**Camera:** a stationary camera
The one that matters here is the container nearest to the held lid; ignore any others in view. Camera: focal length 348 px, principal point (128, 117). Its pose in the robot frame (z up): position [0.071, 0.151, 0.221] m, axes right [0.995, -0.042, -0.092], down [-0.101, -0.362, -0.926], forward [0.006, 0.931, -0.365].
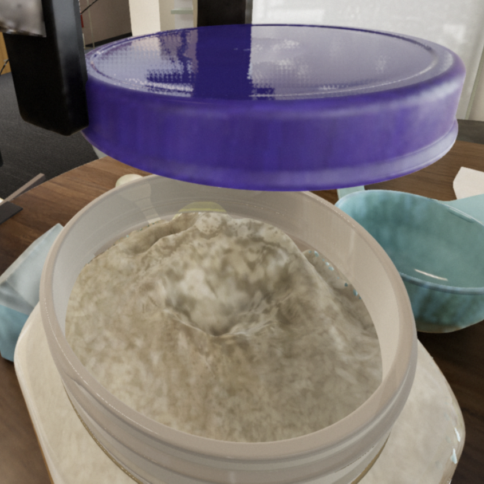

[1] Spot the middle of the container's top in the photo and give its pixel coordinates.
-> (207, 248)
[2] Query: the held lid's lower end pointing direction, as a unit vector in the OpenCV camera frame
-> [0.08, 0.92, 0.37]
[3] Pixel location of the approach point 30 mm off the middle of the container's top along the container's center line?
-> (205, 146)
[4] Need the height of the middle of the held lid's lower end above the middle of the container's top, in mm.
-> 32.0 mm
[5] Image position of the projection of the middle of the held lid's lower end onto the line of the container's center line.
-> (205, 138)
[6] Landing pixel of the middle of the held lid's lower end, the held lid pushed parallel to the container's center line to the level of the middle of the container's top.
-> (236, 191)
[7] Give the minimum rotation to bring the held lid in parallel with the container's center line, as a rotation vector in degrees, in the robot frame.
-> [0, -1, 0]
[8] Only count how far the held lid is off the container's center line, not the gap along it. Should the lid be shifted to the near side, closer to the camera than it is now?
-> Yes
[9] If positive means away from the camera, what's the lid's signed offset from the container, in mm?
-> +27.1 mm
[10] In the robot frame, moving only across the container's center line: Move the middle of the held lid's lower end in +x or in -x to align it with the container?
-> -x
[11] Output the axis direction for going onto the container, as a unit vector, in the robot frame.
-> [0.00, 0.00, -1.00]
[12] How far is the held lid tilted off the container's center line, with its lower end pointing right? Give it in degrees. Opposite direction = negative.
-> -1
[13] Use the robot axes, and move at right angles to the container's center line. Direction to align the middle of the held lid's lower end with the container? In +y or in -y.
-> -y
